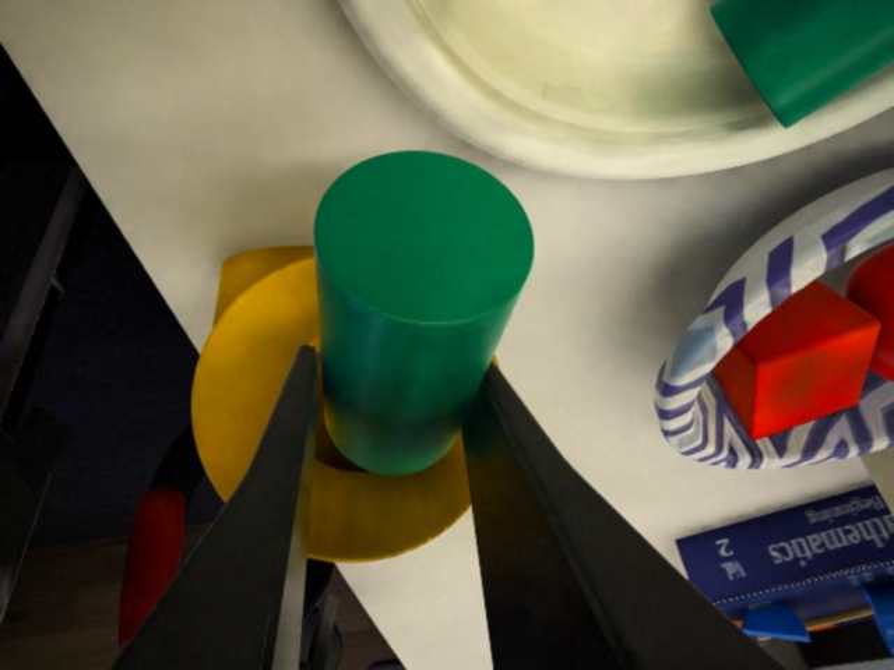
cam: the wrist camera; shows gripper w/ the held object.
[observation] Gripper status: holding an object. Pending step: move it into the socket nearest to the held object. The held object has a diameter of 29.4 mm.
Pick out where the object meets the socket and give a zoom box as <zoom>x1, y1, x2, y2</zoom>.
<zoom>180, 170, 660, 650</zoom>
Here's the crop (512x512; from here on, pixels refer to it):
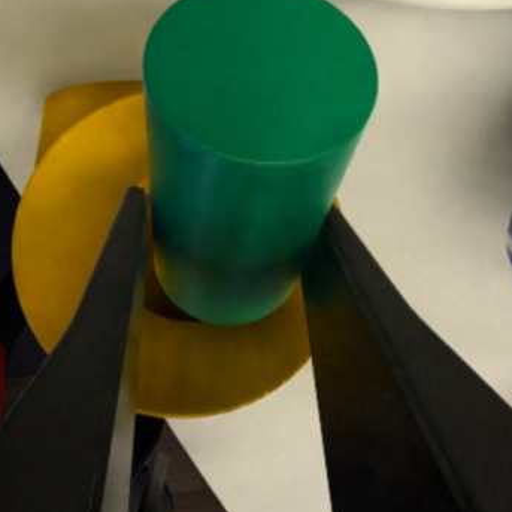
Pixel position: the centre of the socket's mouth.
(191, 241)
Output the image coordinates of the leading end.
(228, 254)
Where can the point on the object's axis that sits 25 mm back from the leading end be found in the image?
(239, 195)
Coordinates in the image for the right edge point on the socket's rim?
(267, 245)
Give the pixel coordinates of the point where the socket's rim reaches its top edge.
(194, 166)
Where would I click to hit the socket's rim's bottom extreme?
(188, 321)
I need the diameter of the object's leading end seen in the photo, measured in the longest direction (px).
148
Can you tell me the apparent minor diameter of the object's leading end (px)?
135
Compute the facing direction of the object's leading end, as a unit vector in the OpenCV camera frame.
[-0.14, 0.50, 0.86]
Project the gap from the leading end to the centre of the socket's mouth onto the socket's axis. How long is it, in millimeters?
Can't tell exactly from nearly end-on: roughly 0 to 13 mm. A look from the side would help.
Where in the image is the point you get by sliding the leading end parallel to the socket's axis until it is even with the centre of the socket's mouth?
(224, 258)
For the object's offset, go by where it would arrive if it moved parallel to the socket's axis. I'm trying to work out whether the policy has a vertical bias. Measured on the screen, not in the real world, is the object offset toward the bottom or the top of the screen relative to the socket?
Bottom
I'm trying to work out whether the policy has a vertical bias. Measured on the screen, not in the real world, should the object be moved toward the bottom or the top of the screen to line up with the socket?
Top
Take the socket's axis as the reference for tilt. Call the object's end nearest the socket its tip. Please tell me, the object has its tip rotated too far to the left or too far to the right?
Too far to the right.
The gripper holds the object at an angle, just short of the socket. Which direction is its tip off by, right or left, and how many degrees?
Right, 7 degrees
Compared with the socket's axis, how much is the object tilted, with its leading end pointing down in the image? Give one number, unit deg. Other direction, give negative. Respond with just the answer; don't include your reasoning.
13
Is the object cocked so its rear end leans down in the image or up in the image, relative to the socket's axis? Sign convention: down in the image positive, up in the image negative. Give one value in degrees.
-13
